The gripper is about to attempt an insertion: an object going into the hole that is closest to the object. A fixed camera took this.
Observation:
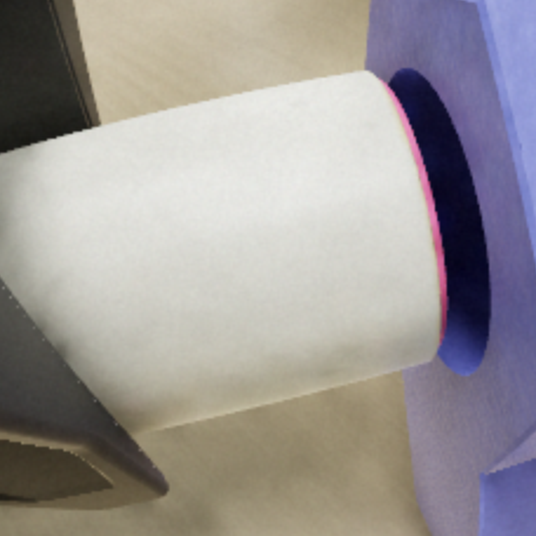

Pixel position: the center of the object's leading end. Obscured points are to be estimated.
(398, 216)
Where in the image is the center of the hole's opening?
(425, 223)
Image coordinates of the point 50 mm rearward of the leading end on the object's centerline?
(65, 293)
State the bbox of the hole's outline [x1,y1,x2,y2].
[380, 67, 490, 375]
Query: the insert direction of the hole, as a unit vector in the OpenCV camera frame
[0.94, -0.21, 0.27]
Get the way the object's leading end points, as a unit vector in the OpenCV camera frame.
[0.94, -0.22, 0.25]
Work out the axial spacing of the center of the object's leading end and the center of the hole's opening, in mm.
2.6 mm
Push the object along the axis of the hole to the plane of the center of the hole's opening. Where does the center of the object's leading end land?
(415, 212)
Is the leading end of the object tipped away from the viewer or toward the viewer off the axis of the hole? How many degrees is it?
toward, 1°
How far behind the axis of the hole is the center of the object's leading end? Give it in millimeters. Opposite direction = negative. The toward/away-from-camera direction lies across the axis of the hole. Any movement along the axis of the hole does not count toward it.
3.9
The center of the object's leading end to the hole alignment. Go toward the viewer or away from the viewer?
toward
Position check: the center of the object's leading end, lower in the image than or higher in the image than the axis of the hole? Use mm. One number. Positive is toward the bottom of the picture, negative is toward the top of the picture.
-1.9
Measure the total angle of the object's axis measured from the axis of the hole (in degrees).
2°
